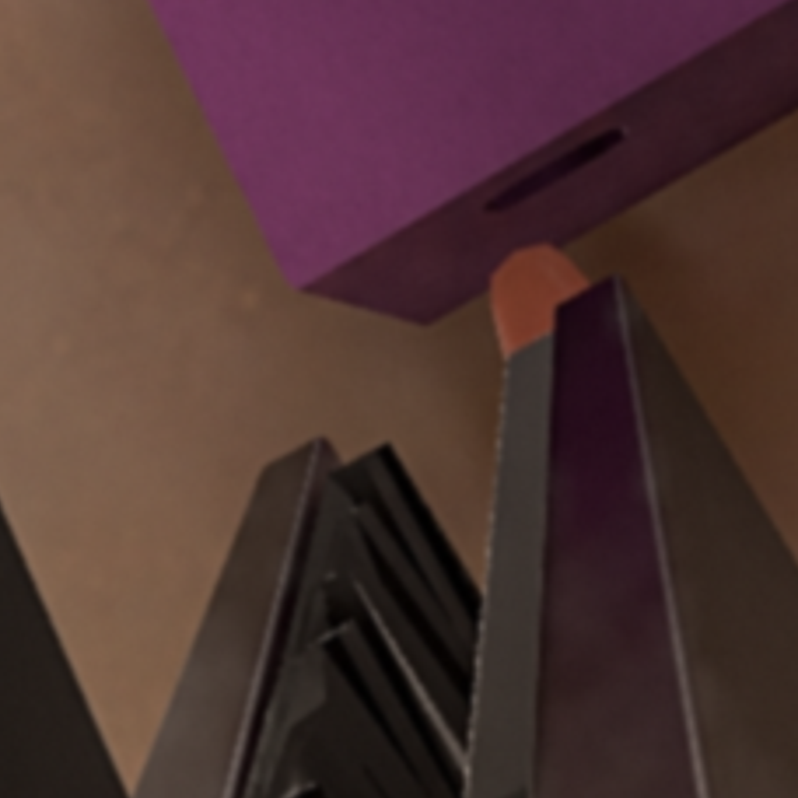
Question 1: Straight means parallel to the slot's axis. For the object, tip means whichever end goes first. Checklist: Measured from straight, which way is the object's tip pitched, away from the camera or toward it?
The tip is pitched 10.1° away from the camera.

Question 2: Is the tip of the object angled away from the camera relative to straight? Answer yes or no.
yes

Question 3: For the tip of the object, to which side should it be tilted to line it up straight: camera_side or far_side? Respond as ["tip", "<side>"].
["tip", "camera_side"]

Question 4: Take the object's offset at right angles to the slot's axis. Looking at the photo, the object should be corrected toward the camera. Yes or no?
Yes

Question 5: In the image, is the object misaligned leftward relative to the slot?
Yes

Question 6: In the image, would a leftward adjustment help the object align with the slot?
No
